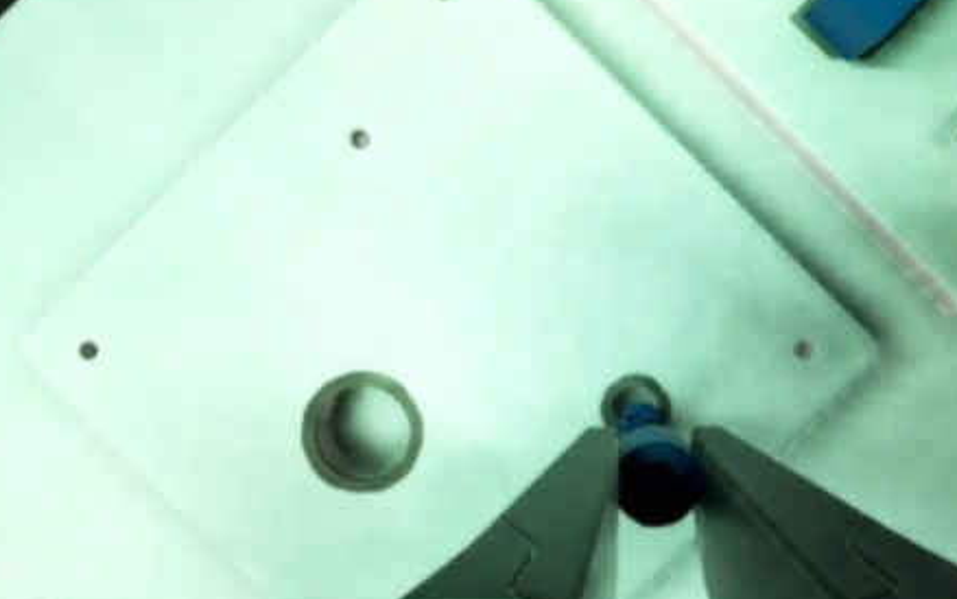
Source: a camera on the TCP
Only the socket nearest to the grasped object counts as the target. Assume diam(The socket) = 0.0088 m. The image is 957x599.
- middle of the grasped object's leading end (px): (642, 423)
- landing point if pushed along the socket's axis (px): (641, 419)

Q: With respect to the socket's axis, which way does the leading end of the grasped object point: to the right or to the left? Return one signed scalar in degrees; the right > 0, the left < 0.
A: -1

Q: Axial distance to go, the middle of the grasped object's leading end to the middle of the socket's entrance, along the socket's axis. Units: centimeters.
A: Unclear from nearly end-on: probably 0.00 to 1.10 cm. A look from the side would help.
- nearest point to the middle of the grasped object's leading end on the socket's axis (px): (636, 414)
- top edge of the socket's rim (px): (635, 385)
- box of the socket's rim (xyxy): [611, 386, 660, 434]
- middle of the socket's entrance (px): (635, 410)

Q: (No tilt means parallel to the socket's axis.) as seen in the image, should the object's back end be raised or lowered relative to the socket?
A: it should be raised.

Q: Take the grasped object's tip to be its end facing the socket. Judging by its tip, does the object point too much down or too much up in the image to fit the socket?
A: up
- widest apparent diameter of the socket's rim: 49 px
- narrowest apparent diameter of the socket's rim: 48 px

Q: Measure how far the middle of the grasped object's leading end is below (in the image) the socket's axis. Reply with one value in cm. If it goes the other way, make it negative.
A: 0.17

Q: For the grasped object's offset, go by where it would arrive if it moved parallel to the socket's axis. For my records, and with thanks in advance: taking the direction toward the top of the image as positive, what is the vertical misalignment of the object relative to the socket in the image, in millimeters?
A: -1.7 mm
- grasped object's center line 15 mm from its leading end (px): (649, 453)
